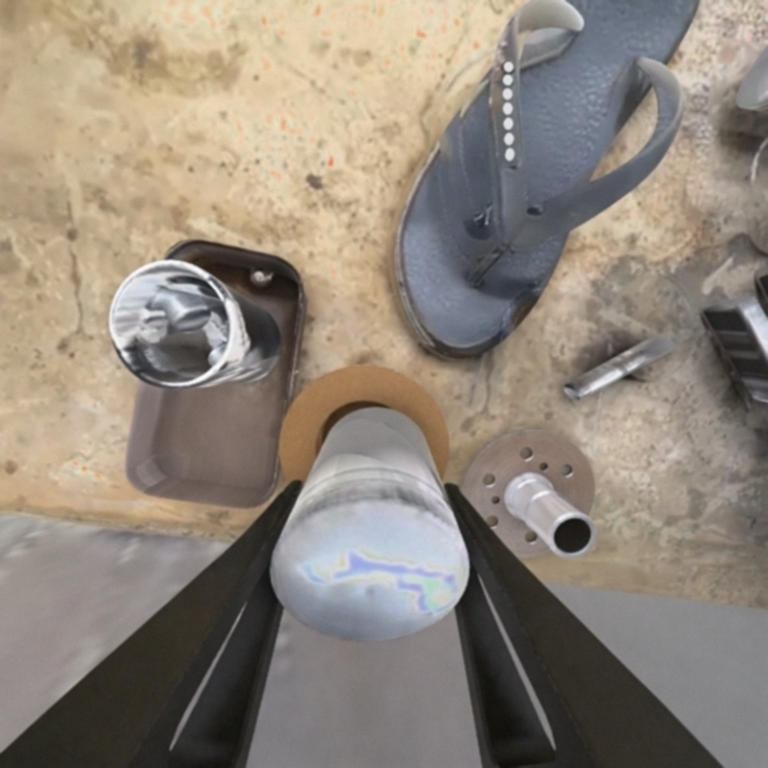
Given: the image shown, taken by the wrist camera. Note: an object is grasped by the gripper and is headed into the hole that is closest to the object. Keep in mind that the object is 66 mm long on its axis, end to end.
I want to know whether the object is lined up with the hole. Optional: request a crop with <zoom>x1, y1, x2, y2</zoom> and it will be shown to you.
<zoom>240, 290, 600, 650</zoom>
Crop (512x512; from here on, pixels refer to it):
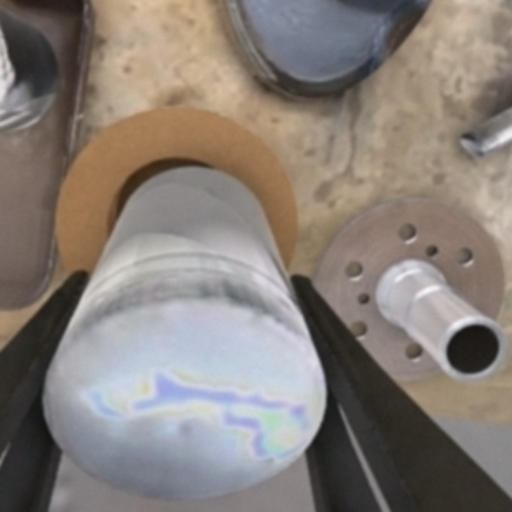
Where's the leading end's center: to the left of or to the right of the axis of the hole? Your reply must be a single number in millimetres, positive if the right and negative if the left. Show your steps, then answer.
Leading end at (193, 237), hole at (177, 228)
Gap along the axis ≈ 9.6 mm
Pushed straight in, it lands at (193, 227)
Its miss has a component of 16.0 px to the right
Scale that way ≈ 2.4 px/mm
Offset = 16.0 / 2.4 = 6.7 mm
Answer: 6.7
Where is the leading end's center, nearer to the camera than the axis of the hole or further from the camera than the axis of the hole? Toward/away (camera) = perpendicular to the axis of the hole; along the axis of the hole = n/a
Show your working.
Leading end at (193, 237), hole at (177, 228)
Gap along the axis ≈ 9.6 mm
Pushed straight in, it lands at (193, 227)
Its miss has a component of 2.8 px nearer to the camera
Scale that way ≈ 2.32 px/mm
Offset = 2.8 / 2.32 = 1.2 mm
Answer: Nearer
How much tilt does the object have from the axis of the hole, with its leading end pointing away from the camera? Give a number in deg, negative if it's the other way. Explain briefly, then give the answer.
If it were straight, the object would be seen about 23° from end-on
It's seen about 35° from end-on
Its rear end leans 35 - 23 = 12° further from the camera, so its leading end points nearer to the camera
Answer: -12
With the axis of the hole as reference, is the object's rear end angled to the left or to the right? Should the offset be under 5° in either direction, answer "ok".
ok
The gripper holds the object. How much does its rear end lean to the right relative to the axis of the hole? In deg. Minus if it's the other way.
1
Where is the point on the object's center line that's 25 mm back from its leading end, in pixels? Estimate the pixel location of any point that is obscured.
(192, 284)
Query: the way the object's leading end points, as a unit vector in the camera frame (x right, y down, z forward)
[-0.02, -0.30, 0.95]
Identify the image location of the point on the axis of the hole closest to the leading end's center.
(175, 238)
